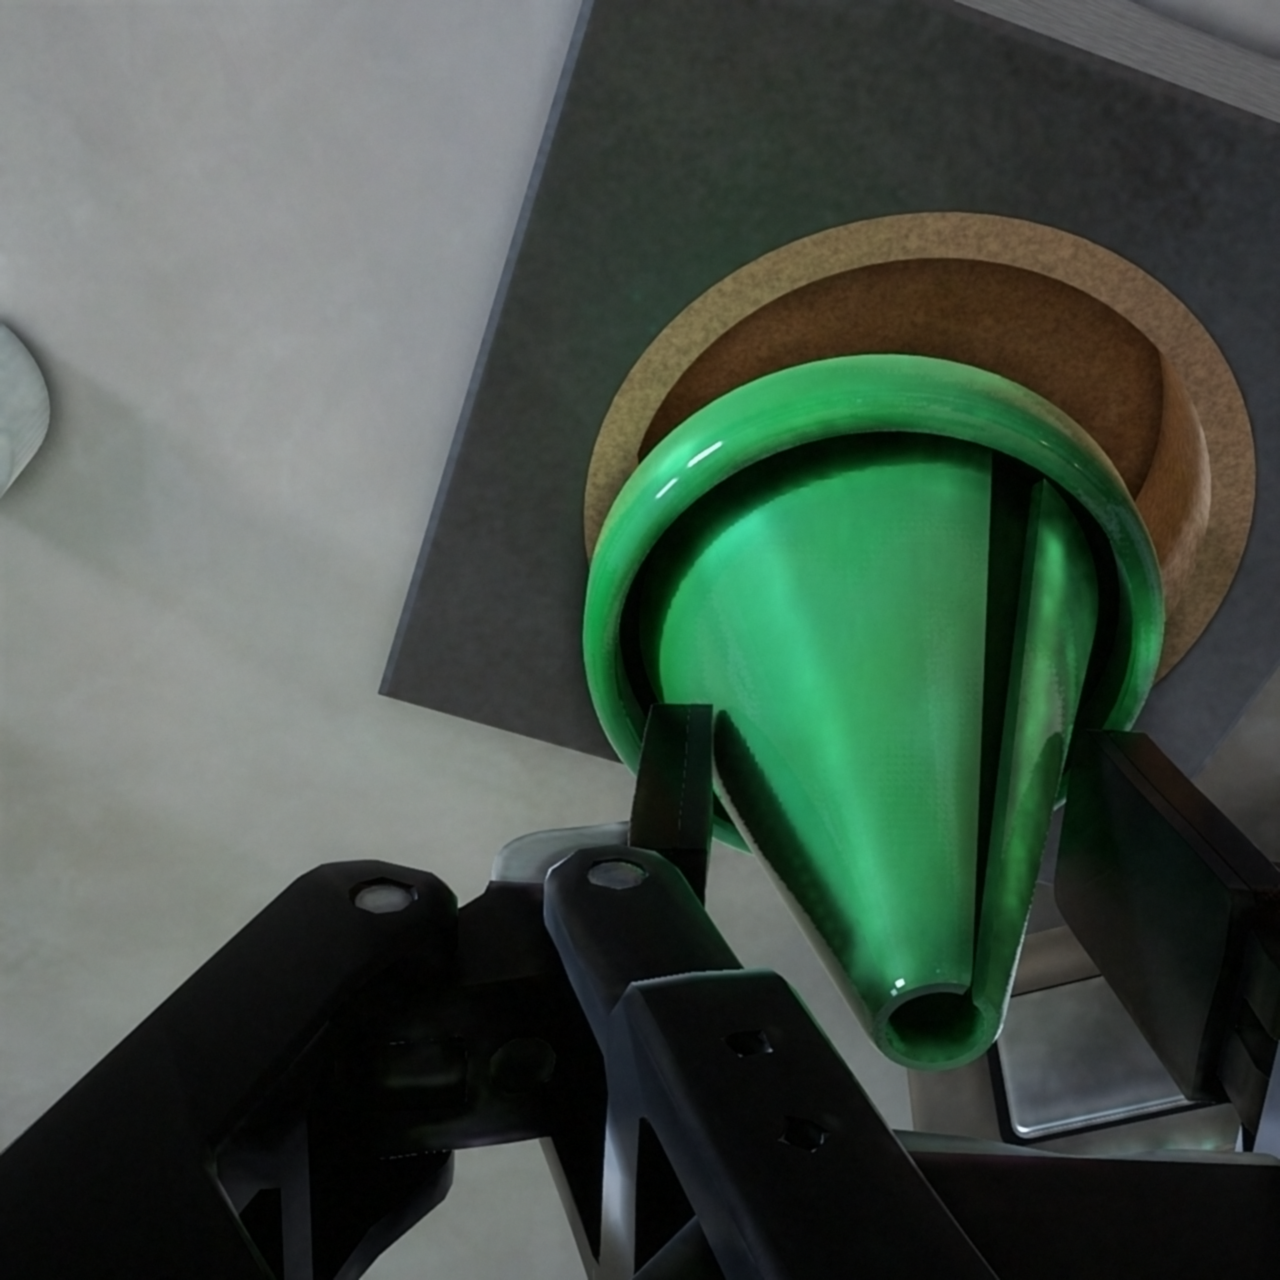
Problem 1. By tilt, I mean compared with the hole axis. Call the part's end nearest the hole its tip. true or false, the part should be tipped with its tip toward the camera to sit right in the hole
true
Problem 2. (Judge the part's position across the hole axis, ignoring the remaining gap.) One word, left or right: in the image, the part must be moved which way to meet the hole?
right
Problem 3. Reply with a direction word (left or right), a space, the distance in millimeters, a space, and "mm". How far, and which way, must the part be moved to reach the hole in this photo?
right 7 mm
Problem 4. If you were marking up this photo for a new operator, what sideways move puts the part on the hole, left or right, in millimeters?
Right, 7 mm
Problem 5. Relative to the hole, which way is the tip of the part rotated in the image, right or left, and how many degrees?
Left, 1.6 degrees
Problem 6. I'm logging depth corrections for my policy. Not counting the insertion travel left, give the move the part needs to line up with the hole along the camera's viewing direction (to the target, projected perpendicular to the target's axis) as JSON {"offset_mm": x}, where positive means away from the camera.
{"offset_mm": -9}
